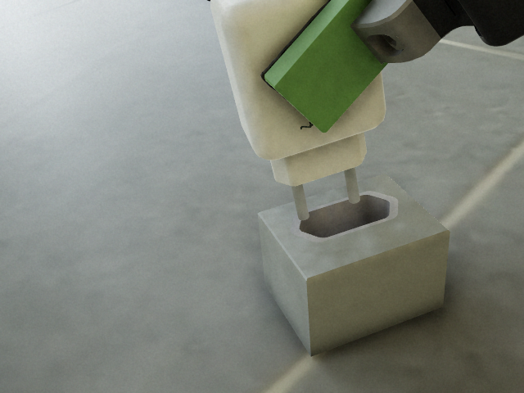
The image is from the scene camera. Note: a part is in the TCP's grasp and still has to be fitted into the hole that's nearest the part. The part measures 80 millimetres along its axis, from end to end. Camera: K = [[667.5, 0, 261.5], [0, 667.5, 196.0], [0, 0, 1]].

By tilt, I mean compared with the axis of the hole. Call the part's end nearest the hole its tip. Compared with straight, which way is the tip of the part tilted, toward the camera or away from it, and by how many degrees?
Away from the camera, 3°

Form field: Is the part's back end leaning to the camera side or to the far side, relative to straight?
The back end leans 3° to the camera side.

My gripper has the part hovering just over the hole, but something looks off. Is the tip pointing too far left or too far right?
Too far right.

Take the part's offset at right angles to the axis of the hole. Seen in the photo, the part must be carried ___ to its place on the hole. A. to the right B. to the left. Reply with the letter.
A

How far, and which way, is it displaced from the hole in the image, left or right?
5.4 mm left
